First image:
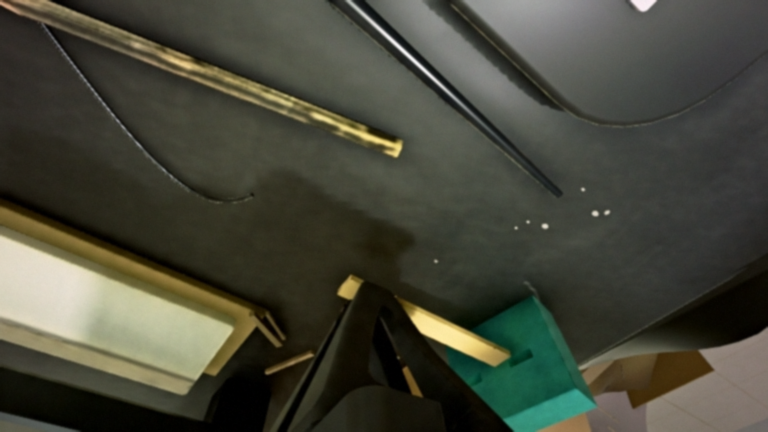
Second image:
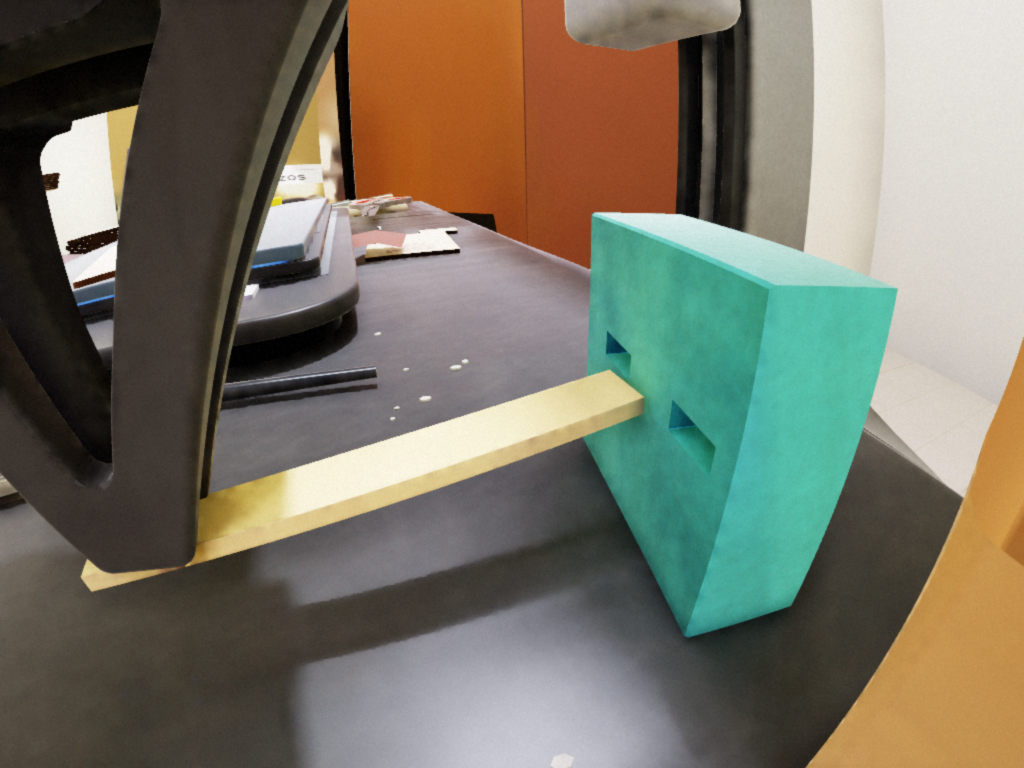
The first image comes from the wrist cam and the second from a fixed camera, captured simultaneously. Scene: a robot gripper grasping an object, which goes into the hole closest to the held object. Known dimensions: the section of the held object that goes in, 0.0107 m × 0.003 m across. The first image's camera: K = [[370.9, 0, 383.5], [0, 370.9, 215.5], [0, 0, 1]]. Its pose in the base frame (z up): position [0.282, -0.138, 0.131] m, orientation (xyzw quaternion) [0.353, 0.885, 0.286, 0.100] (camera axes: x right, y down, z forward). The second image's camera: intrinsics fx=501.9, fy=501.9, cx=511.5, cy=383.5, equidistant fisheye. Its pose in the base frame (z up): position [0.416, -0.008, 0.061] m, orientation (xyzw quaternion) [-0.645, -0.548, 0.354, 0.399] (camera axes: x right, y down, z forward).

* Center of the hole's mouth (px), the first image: [520, 358]
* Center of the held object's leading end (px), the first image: [502, 359]
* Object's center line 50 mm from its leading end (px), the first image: [417, 318]
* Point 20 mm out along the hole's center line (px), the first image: [496, 339]
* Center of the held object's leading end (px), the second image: [627, 390]
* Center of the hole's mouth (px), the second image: [617, 354]
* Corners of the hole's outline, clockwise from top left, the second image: [607, 330], [631, 355], [629, 381], [605, 354]
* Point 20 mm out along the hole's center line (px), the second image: [504, 363]
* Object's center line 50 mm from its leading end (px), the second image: [318, 491]
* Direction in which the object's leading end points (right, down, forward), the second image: [0.91, -0.27, 0.32]
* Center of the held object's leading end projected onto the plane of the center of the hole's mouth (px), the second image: [632, 389]
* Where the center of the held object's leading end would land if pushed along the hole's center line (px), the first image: [503, 360]
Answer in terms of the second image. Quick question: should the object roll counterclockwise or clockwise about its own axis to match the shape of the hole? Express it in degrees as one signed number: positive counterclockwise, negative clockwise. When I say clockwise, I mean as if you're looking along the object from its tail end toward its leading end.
+2
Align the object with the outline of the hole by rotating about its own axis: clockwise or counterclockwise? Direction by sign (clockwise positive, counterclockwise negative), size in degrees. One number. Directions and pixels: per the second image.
-2
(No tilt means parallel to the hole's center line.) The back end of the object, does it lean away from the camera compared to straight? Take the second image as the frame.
No
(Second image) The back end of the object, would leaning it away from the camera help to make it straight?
Yes
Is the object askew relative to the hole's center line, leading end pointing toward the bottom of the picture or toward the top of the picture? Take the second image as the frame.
Up
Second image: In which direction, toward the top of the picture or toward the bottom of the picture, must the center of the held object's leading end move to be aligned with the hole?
Up
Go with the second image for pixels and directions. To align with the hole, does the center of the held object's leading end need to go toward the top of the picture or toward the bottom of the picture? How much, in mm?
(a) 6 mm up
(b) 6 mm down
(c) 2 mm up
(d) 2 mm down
a
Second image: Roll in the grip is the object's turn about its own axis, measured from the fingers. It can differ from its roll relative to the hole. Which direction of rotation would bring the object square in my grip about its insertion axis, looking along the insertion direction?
Counterclockwise
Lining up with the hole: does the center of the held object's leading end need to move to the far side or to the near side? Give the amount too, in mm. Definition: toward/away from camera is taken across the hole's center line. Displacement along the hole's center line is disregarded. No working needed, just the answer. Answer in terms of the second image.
Far side, 6 mm
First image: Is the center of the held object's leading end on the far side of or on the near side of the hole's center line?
Far side
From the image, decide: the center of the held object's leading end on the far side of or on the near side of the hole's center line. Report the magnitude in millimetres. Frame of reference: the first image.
Far side, 7 mm
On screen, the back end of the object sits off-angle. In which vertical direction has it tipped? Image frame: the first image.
Down
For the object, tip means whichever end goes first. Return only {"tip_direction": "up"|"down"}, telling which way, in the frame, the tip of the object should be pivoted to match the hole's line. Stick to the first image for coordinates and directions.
{"tip_direction": "down"}
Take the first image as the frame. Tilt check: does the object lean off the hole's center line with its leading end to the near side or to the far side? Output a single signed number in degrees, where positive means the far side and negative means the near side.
-13
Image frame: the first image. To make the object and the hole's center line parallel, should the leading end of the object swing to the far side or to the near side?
Far side
